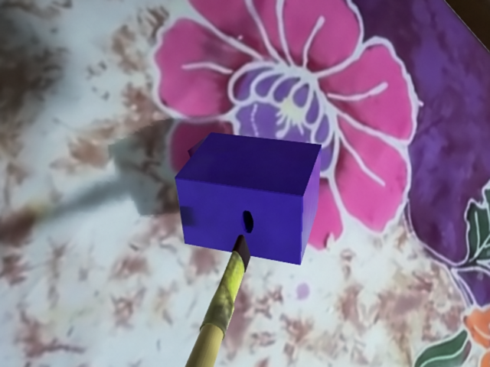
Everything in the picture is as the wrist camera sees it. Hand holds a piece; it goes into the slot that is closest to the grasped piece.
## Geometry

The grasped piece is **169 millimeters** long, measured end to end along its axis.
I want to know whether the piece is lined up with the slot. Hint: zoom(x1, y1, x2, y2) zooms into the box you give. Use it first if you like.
zoom(170, 197, 340, 367)
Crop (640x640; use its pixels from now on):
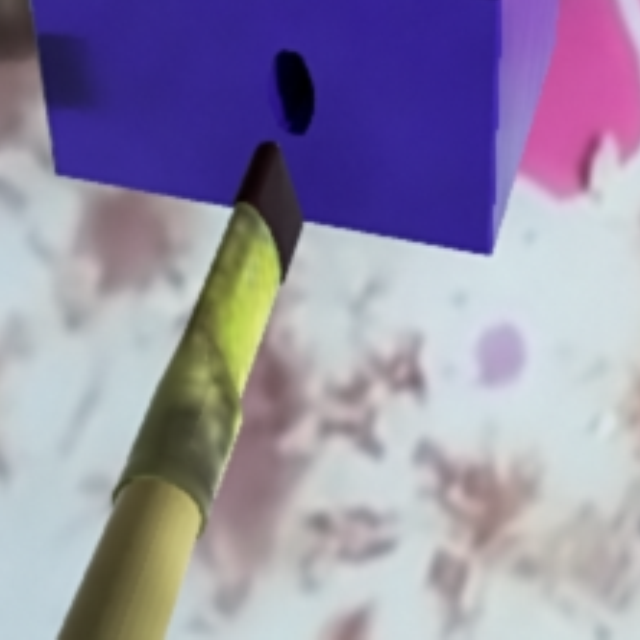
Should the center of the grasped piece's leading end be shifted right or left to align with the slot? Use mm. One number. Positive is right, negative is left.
-2.9
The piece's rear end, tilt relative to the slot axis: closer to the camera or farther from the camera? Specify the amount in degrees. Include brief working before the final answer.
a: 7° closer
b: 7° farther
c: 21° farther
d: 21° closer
Leading end at [281, 181]
30 mm back along its center line: [197, 405]
If it were straight, that would be at [167, 424]
The difference has a component of 28.0 px closer to the camera
At about 7.87 px/mm, that's 28.0 / 7.87 = 3.6 mm
Its rear end leans asin(3.6 / 30) = 7° that way, so its leading end points farther from the camera
Answer: a
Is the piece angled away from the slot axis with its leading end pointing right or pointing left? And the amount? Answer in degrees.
Left, 3°
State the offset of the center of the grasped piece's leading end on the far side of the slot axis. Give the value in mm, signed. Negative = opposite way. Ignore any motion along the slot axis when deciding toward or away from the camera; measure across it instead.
-4.7
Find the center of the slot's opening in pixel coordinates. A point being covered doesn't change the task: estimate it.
[290, 93]
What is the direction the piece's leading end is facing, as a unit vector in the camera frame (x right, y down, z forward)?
[0.22, -0.47, 0.86]
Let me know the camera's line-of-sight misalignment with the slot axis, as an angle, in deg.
42°
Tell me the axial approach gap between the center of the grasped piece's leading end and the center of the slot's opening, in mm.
16.8 mm
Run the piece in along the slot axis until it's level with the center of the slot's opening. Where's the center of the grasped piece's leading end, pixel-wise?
[331, 74]
